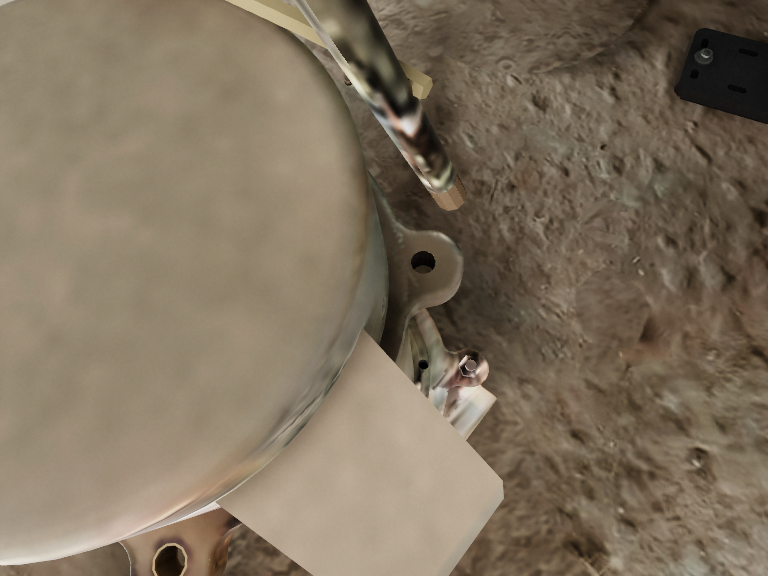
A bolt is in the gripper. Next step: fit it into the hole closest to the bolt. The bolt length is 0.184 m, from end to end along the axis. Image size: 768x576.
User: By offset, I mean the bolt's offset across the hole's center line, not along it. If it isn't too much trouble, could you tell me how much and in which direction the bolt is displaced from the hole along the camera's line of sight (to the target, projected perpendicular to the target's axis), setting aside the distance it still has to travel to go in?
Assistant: 1.0 mm toward the camera

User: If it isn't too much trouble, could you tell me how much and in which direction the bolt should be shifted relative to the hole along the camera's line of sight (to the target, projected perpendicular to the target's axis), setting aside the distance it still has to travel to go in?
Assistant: 1.0 mm away from the camera

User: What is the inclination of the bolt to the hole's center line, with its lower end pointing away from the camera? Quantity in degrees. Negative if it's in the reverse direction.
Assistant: +6

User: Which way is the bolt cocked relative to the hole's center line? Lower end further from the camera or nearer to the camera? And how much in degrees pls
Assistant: Further, 6°

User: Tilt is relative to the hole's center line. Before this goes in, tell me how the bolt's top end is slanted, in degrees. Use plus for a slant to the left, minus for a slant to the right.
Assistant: +17°

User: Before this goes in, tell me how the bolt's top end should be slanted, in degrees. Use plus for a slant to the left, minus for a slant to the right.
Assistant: -17°

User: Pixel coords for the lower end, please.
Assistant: [452, 197]

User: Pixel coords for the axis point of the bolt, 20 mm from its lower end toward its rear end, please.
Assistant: [415, 137]

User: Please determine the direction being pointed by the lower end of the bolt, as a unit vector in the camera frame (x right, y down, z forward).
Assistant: [0.37, 0.21, 0.90]

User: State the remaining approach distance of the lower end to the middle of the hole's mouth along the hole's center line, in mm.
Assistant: 34.9 mm

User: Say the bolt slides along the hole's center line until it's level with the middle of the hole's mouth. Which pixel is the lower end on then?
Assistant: [442, 267]
